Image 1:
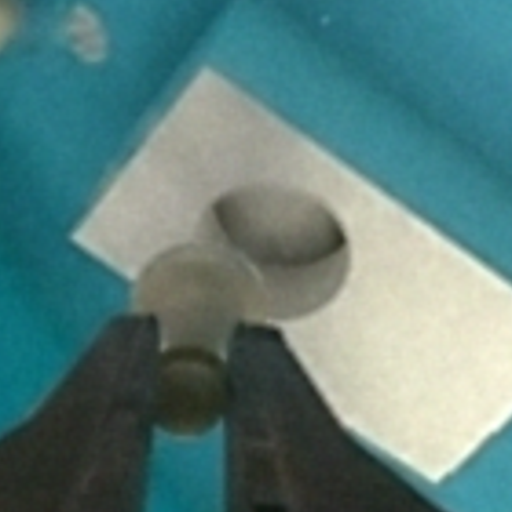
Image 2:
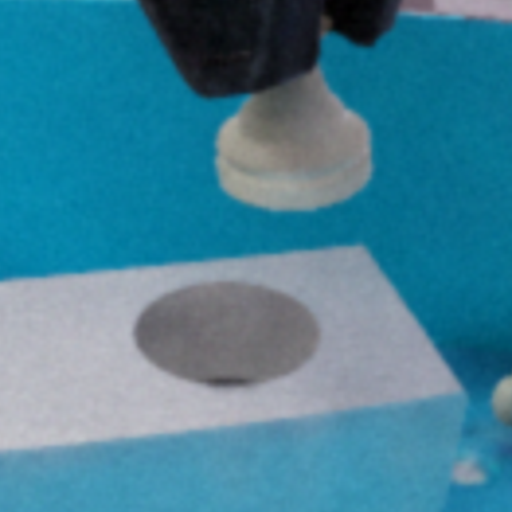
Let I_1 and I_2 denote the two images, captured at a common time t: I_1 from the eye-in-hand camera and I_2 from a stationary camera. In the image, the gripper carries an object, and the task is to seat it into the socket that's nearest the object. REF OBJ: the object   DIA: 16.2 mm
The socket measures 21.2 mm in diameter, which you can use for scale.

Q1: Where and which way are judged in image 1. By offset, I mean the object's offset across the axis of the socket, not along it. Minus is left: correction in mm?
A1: 6.6 mm

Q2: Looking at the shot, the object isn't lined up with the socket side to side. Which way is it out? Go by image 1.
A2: Left

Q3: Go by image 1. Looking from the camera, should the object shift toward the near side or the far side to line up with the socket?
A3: Far side

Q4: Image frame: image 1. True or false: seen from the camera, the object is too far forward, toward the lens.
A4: True

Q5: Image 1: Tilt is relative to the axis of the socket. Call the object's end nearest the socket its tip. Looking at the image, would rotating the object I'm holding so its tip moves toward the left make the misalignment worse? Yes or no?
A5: Yes

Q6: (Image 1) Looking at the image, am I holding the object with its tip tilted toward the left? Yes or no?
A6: Yes
